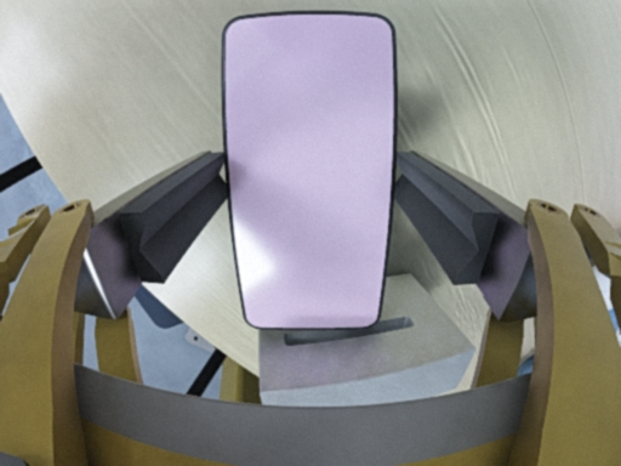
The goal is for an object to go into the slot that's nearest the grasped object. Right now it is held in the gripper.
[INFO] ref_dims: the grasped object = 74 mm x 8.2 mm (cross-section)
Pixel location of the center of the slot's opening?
[351, 331]

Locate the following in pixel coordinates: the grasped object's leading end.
[312, 327]

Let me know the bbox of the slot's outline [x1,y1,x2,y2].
[284, 317, 413, 345]

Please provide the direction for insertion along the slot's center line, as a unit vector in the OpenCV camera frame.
[0.01, 0.93, 0.37]

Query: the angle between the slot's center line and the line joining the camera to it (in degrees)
48

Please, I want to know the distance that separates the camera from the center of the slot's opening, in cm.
15.7 cm

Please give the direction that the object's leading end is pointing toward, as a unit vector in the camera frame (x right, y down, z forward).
[0.01, 0.94, 0.35]

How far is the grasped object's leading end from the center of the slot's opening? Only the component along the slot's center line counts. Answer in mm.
4 mm

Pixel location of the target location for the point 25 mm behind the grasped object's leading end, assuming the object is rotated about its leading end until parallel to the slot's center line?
[311, 290]

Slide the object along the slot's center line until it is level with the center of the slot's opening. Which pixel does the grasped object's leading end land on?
[312, 332]

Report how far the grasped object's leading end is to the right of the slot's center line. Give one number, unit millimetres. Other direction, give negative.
-22

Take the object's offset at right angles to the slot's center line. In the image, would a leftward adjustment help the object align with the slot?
No

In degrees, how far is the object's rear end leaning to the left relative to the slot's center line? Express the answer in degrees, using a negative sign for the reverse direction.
0

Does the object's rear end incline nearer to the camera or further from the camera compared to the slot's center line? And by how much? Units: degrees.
1° further

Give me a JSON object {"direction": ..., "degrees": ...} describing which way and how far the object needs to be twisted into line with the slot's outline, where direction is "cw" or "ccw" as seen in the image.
{"direction": "ccw", "degrees": 9}
